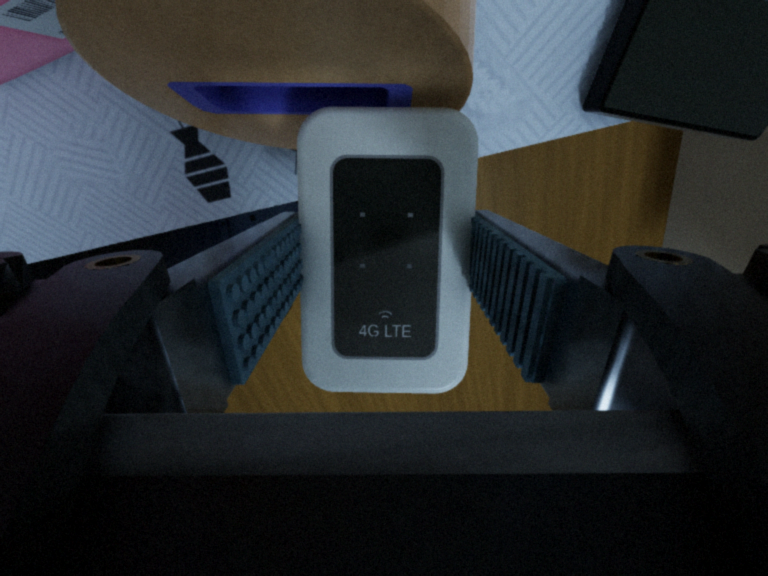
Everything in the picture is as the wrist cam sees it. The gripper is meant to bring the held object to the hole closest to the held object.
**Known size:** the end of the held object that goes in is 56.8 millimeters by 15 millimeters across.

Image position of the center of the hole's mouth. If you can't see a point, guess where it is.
x=297, y=100
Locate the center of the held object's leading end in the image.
x=387, y=113
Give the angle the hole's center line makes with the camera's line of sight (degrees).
67
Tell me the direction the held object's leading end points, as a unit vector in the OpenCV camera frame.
[0.01, -0.99, -0.13]
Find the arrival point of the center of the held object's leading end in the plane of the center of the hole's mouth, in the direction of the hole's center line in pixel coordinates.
x=388, y=101
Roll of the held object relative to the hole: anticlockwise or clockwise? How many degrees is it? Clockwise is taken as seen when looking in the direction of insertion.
0°
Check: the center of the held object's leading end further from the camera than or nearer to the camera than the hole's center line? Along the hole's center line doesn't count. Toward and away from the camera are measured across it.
nearer
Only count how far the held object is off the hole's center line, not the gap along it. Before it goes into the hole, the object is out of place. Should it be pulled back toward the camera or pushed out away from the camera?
Pushed out
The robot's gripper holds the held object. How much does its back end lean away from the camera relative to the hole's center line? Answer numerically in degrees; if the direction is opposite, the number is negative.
1
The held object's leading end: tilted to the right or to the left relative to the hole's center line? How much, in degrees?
0°
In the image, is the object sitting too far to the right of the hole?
Yes
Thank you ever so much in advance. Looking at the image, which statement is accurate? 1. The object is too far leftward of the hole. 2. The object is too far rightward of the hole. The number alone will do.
2
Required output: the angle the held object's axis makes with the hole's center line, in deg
1
